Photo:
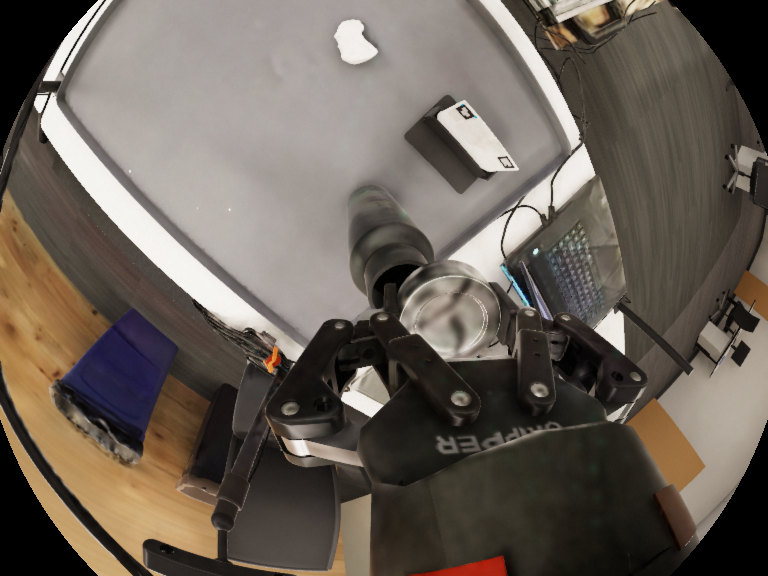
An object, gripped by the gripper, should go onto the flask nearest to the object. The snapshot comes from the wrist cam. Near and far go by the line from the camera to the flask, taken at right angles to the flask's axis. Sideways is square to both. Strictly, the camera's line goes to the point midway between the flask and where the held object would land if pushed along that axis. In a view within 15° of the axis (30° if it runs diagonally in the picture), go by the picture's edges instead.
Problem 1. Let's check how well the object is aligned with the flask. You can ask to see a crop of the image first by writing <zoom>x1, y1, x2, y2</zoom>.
<zoom>290, 180, 530, 420</zoom>
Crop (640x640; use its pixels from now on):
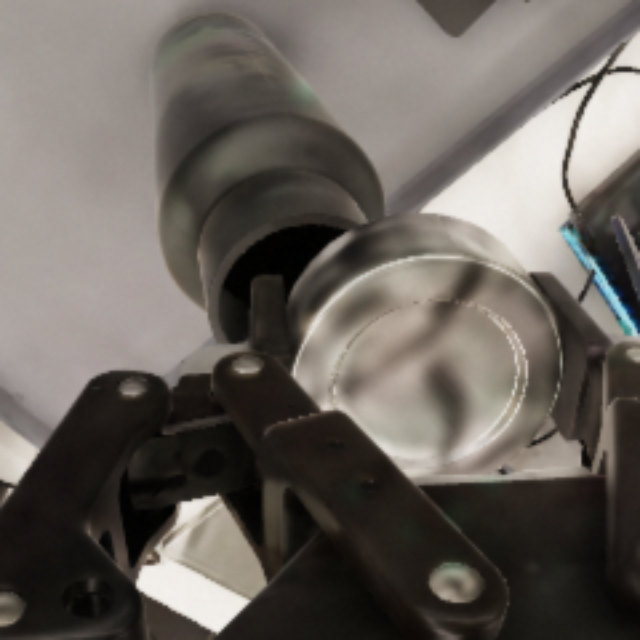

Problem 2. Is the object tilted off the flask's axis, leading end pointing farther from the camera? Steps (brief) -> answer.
Leading end at (410, 333)
20 mm back along its center line: (427, 382)
If it were straight, that would be at (441, 387)
The difference has a component of 9.5 px closer to the camera
At about 3.68 px/mm, that's 9.5 / 3.68 = 2.6 mm
Its tail end leans asin(2.6 / 20) = 7° that way, so its leading end points farther from the camera
Answer: yes

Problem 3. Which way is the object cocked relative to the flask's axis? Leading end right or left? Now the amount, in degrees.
6 degrees right

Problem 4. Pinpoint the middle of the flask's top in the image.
(304, 302)

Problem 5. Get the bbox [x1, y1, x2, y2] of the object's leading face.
[281, 211, 532, 437]

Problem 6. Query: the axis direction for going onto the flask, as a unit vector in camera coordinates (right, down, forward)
[-0.14, -0.49, 0.86]

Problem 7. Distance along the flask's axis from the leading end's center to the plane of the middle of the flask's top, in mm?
28.9 mm

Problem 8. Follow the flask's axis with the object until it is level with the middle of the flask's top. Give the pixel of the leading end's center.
(374, 272)
